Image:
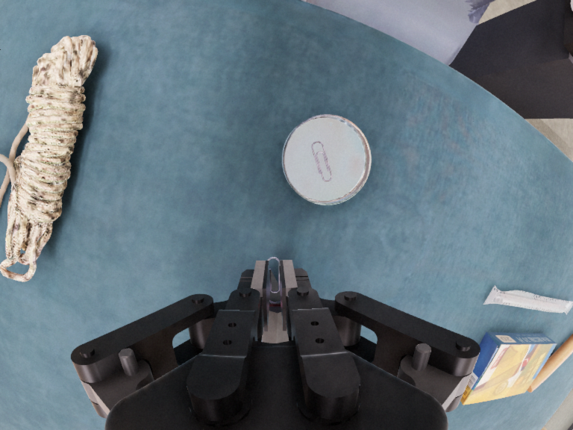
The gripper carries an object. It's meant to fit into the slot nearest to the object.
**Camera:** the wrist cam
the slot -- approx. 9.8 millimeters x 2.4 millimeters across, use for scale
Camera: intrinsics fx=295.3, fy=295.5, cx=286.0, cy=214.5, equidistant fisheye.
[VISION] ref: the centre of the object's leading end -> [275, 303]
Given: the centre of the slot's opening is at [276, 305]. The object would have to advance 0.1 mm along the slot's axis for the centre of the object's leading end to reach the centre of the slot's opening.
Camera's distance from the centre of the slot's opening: 17.0 cm
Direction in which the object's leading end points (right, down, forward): [0.02, 0.98, 0.20]
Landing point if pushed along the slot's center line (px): [275, 303]
